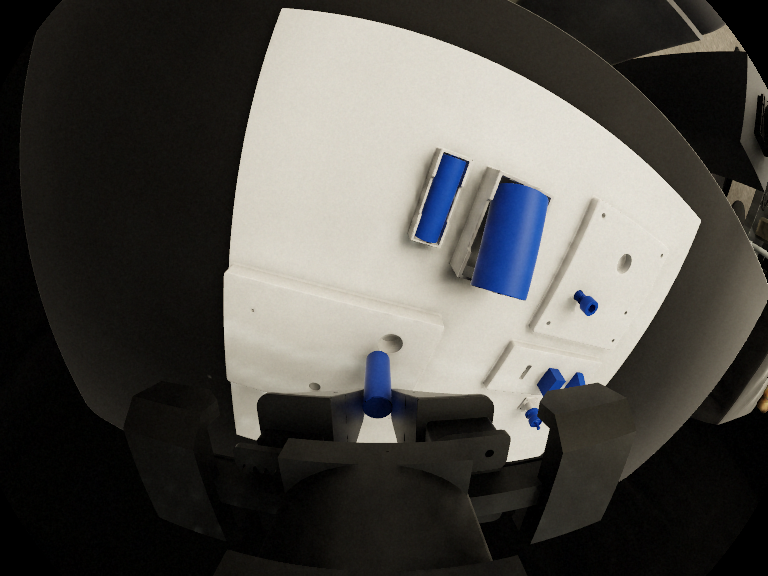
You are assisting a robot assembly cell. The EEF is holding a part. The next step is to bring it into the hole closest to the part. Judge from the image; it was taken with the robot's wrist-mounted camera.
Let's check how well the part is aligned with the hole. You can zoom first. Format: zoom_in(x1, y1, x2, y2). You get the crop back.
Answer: zoom_in(320, 310, 450, 440)
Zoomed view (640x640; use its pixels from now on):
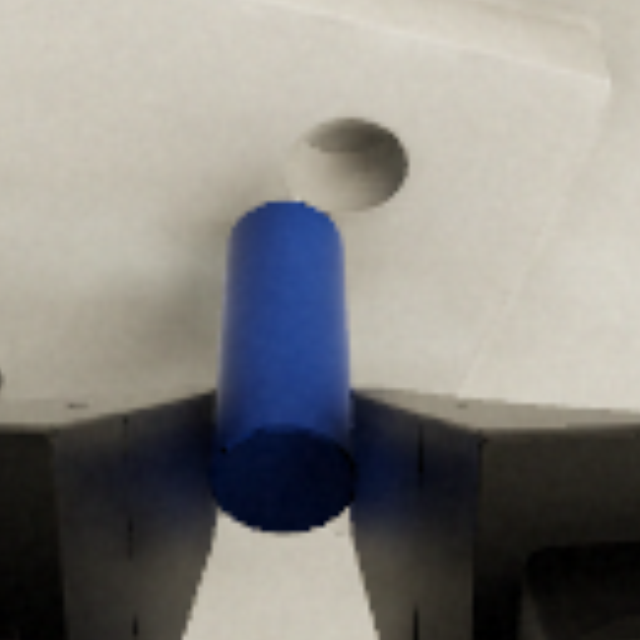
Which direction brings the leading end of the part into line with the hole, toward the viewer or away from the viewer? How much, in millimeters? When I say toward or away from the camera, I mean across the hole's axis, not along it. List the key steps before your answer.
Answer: Leading end at [284, 249], hole at [346, 167]
Gap along the axis ≈ 8.5 mm
Pushed straight in, it lands at [284, 209]
Its miss has a component of 39.4 px away from the viewer
Scale that way ≈ 5.47 px/mm
Offset = 39.4 / 5.47 = 7.2 mm
So: toward, 7.2 mm
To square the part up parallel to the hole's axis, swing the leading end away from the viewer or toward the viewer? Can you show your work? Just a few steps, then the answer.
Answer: If it were straight, the part would be seen about 42° from end-on
It's seen about 32° from end-on
Its rear end leans 42 - 32 = 10° toward the viewer, so its leading end points away from the viewer
So: toward
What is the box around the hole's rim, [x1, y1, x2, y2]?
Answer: [285, 119, 407, 213]
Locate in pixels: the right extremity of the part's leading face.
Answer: [343, 247]
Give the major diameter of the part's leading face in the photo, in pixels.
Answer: 118 px
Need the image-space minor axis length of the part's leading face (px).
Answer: 99 px
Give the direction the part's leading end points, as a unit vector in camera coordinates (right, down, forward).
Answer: [-0.01, -0.31, 0.95]
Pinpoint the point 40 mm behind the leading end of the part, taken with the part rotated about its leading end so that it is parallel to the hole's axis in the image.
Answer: [285, 476]
